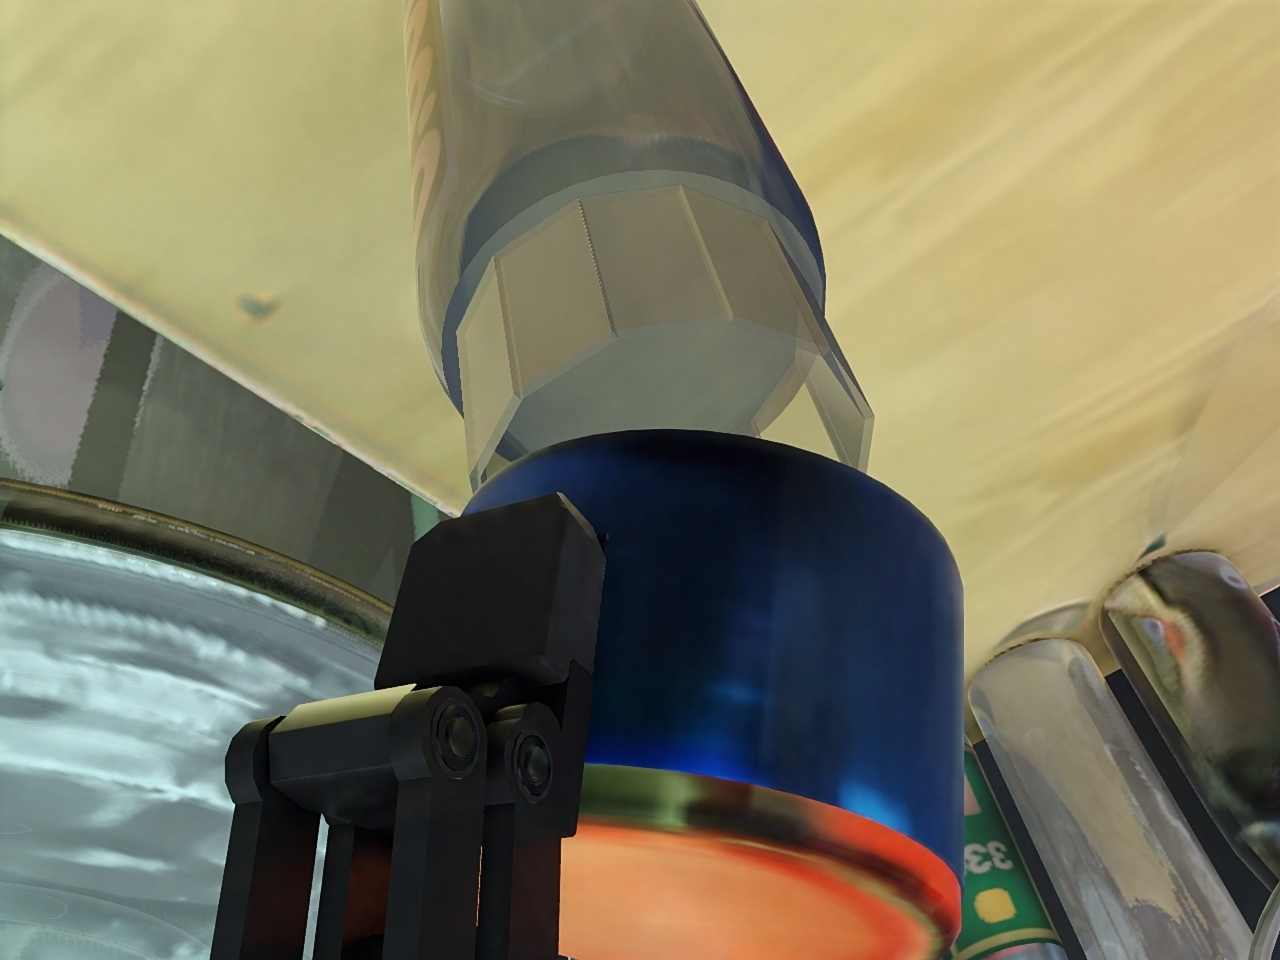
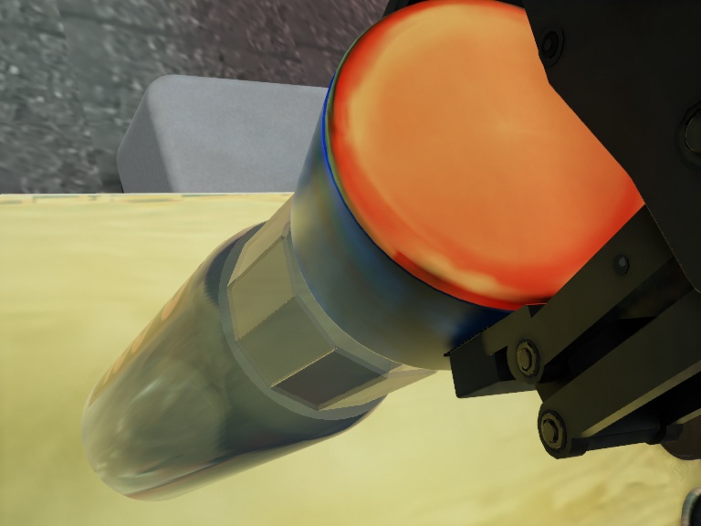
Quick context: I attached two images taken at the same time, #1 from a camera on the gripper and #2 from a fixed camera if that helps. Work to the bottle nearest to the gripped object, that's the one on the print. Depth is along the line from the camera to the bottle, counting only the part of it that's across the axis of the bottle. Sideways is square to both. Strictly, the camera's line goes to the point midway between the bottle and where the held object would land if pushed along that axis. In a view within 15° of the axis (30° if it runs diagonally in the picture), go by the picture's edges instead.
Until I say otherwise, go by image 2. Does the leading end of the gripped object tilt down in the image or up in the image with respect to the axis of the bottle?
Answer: down
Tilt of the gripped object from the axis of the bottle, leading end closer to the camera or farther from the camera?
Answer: farther
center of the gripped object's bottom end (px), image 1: (702, 582)
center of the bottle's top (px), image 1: (677, 484)
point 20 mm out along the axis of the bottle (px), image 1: (708, 595)
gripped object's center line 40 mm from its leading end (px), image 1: (663, 910)
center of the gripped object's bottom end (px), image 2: (428, 234)
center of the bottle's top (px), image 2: (384, 266)
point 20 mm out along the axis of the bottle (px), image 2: (436, 231)
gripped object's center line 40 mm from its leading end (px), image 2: (505, 132)
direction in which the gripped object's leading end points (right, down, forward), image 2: [-0.21, 0.39, 0.90]
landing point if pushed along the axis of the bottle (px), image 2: (383, 265)
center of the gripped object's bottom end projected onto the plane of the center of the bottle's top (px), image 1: (674, 484)
